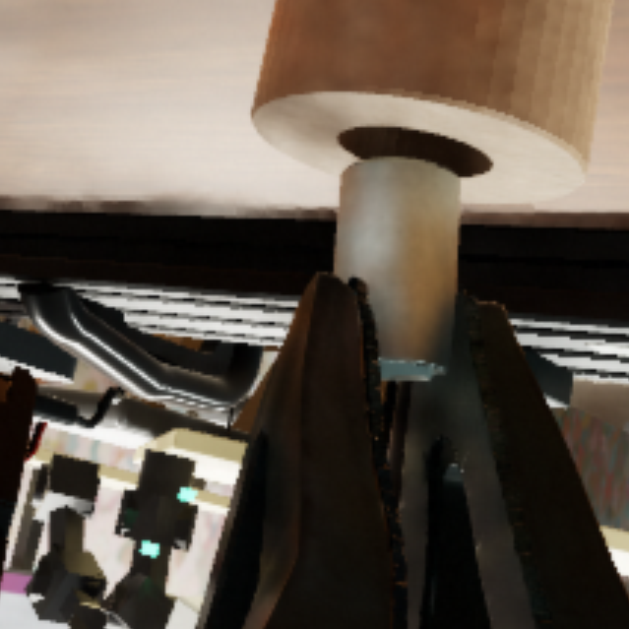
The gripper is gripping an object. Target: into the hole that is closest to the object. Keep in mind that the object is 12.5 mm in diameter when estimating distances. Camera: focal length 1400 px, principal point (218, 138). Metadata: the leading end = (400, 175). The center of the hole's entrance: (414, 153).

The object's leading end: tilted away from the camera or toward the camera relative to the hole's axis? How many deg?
2° away
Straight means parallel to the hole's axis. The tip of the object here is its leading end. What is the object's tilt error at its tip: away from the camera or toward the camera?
The tip is off by 2° away from the camera.
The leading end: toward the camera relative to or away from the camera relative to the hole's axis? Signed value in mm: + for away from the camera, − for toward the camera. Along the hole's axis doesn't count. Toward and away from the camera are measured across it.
2.2
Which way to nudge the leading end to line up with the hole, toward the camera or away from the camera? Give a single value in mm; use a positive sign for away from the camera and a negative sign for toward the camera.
-2.2
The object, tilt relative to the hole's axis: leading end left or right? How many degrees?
7° left
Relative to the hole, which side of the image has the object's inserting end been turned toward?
Left
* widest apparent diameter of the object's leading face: 120 px
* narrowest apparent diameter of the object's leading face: 36 px
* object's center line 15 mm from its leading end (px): (392, 316)
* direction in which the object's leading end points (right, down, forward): [0.10, -0.94, 0.32]
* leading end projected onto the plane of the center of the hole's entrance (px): (404, 157)
